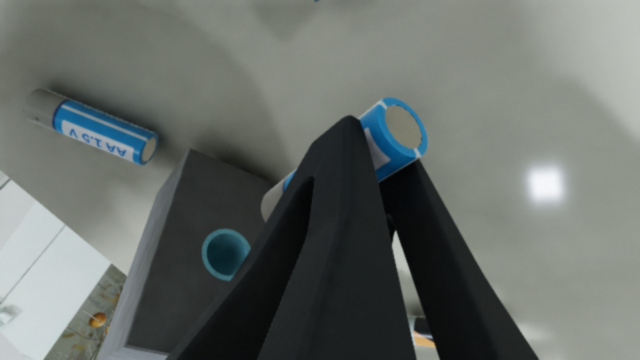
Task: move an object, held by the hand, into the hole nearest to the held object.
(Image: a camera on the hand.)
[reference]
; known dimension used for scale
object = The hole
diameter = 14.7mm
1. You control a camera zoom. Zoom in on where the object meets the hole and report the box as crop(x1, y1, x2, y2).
crop(130, 70, 420, 360)
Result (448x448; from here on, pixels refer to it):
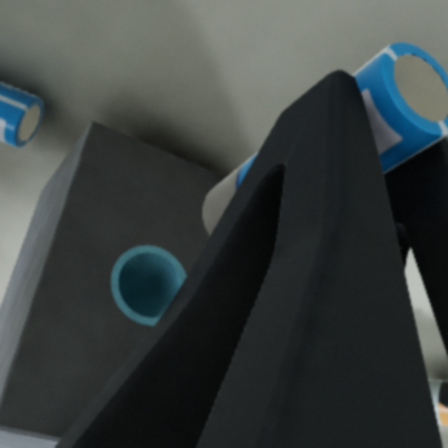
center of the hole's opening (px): [150, 284]
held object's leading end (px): [232, 221]
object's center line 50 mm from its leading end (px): [422, 87]
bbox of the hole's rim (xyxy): [118, 252, 181, 317]
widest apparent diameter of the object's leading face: 75 px
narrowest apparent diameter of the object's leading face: 60 px
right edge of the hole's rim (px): [181, 290]
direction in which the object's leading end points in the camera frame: [-0.56, 0.41, 0.72]
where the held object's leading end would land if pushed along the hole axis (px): [156, 277]

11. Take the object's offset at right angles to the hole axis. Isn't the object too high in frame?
Yes

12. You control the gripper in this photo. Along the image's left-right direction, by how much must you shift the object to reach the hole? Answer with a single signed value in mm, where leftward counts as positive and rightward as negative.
+1 mm
